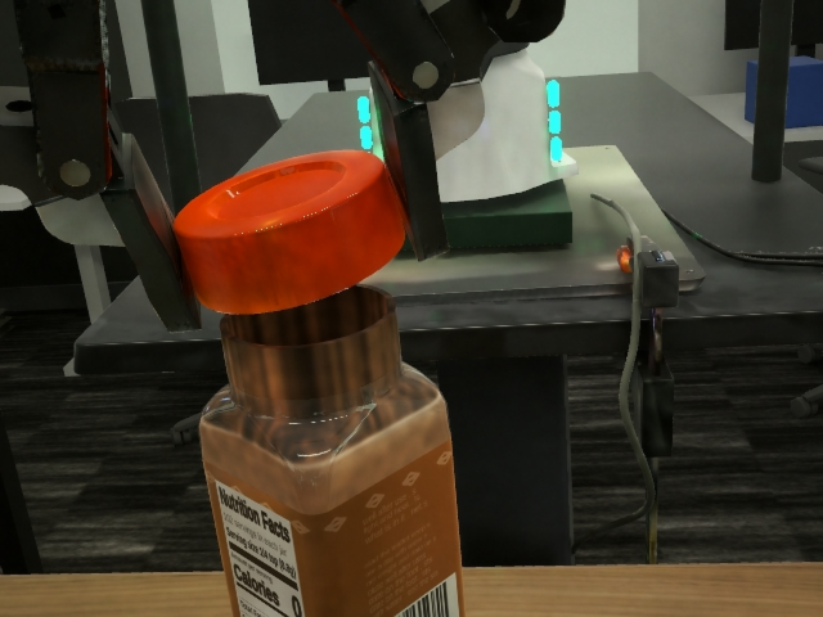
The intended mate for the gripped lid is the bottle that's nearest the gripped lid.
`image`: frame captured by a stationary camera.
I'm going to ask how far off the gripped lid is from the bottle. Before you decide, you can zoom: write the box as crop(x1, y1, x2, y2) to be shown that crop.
crop(140, 70, 490, 420)
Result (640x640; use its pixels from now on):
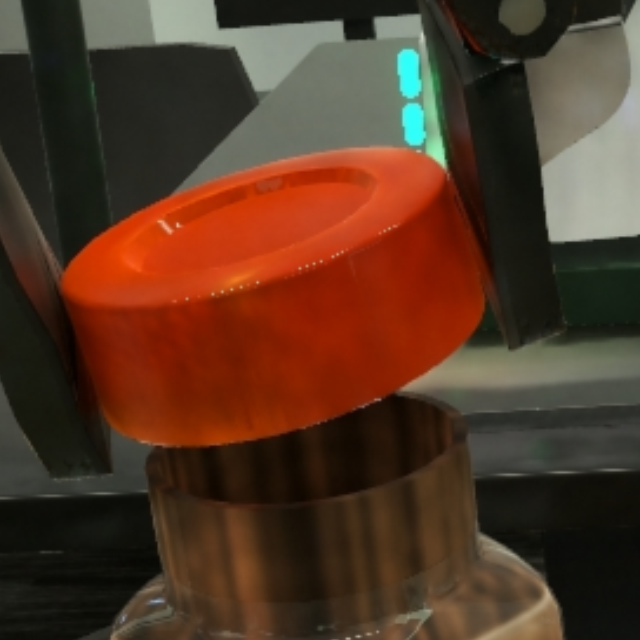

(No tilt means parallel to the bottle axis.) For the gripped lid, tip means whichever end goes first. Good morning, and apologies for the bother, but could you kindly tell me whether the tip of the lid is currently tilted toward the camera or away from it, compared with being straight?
Away

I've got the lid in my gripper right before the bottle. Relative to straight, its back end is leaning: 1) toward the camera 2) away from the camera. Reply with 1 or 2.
1

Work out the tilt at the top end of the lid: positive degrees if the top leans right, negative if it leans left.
-10°

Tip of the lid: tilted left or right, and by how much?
Right by 10°

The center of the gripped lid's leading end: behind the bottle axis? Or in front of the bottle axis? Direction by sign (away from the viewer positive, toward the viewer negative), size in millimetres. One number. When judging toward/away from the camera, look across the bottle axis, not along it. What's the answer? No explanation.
0.0
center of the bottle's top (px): [307, 442]
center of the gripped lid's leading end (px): [295, 350]
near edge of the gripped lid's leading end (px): [308, 427]
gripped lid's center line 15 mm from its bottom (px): [254, 228]
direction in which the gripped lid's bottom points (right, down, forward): [0.25, 0.87, 0.43]
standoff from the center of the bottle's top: 11.2 mm
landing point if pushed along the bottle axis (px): [307, 442]
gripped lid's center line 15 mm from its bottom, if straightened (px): [278, 221]
